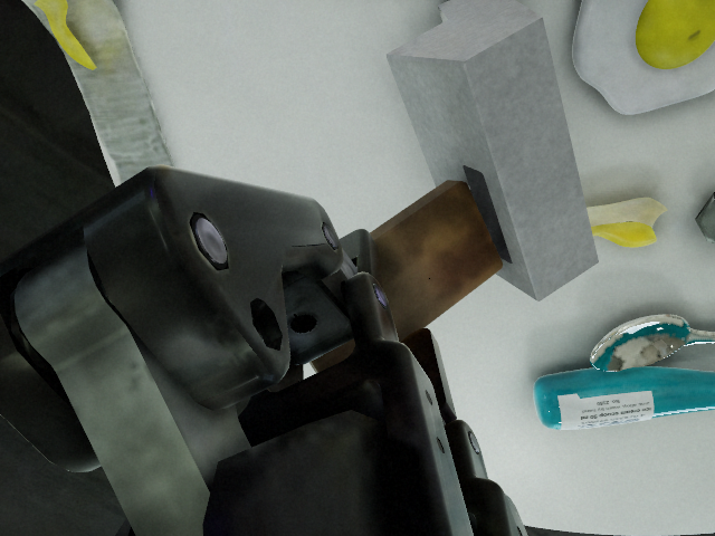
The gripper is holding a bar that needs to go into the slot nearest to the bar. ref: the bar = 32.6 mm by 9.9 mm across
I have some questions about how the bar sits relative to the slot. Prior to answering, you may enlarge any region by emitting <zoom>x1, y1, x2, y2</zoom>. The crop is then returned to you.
<zoom>330, 90, 530, 290</zoom>
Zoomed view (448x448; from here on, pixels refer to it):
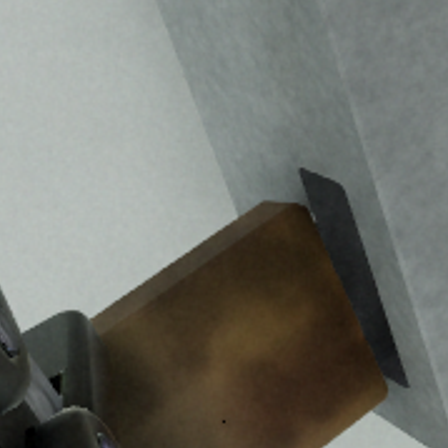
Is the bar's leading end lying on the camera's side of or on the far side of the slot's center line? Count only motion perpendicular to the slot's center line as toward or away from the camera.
far side
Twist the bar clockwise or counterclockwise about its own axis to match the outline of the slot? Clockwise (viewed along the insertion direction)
clockwise
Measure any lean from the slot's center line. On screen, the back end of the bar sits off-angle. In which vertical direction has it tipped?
Down
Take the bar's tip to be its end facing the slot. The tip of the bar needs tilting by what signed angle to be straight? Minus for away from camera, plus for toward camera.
+5.7°
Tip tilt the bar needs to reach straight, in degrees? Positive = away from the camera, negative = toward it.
-5.7°
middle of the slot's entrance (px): (355, 281)
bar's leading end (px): (331, 296)
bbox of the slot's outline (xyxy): [296, 165, 411, 391]
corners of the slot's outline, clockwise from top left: (296, 165), (343, 184), (411, 391), (365, 364)
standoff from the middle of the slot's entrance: 2 mm
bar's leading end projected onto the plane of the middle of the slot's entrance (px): (345, 288)
